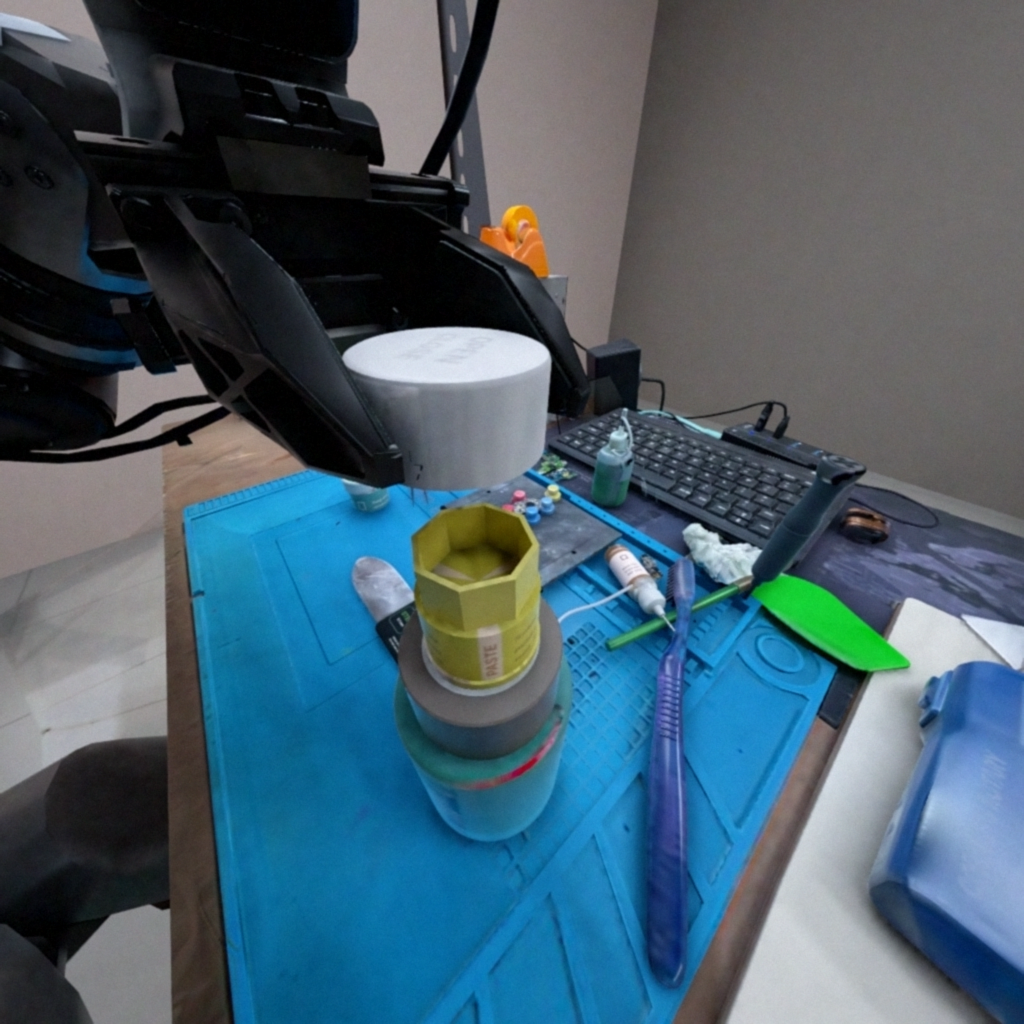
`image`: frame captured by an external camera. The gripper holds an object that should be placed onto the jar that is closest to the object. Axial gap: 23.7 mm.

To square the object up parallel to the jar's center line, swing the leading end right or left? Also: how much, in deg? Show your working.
Leading end at (457, 441)
10 mm back along its center line: (453, 391)
If it were straight, that would be at (452, 391)
The difference has a component of 0.9 px right
At about 5.55 px/mm, that's 0.9 / 5.55 = 0.2 mm
Its back end leans asin(0.2 / 10) = 1° that way, so its leading end points left
Answer: right, 1°
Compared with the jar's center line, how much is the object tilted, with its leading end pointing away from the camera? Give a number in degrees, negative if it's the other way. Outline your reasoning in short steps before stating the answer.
If it were straight, the object would be seen about 65° from end-on
It's seen about 63° from end-on
Its back end leans 65 - 63 = 2° closer to the camera, so its leading end points farther from the camera
Answer: 2
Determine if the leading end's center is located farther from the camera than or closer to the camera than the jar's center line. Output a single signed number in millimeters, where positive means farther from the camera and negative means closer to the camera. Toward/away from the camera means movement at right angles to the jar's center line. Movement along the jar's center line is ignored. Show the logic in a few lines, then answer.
Leading end at (457, 441), jar at (474, 540)
Gap along the axis ≈ 23.7 mm
Pushed straight on, it lands at (467, 531)
Its miss has a component of 9.5 px farther from the camera
Scale that way ≈ 2.75 px/mm
Offset = 9.5 / 2.75 = 3.5 mm
Answer: 3.5
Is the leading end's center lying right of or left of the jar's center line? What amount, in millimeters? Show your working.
Leading end at (457, 441), jar at (474, 540)
Gap along the axis ≈ 23.7 mm
Pushed straight on, it lands at (467, 531)
Its miss has a component of 5.5 px left
Scale that way ≈ 4.23 px/mm
Offset = 5.5 / 4.23 = 1.3 mm
Answer: left, 1.3 mm
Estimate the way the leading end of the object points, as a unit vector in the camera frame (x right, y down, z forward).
[-0.02, 0.78, 0.63]
